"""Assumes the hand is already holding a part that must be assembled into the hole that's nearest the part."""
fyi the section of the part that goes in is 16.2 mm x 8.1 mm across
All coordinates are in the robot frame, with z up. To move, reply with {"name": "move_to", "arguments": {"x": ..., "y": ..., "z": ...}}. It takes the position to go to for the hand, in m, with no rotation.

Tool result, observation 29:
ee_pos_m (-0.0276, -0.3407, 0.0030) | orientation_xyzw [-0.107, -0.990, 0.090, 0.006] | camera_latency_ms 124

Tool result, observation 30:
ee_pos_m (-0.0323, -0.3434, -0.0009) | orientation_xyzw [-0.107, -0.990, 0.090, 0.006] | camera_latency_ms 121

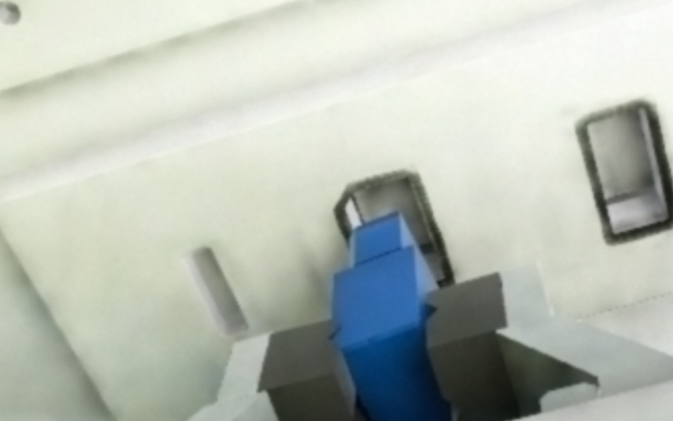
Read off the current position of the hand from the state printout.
(-0.0323, -0.3434, -0.0009)
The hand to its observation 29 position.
{"name": "move_to", "arguments": {"x": -0.0276, "y": -0.3407, "z": 0.0030}}
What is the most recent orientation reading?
[-0.107, -0.990, 0.090, 0.006]
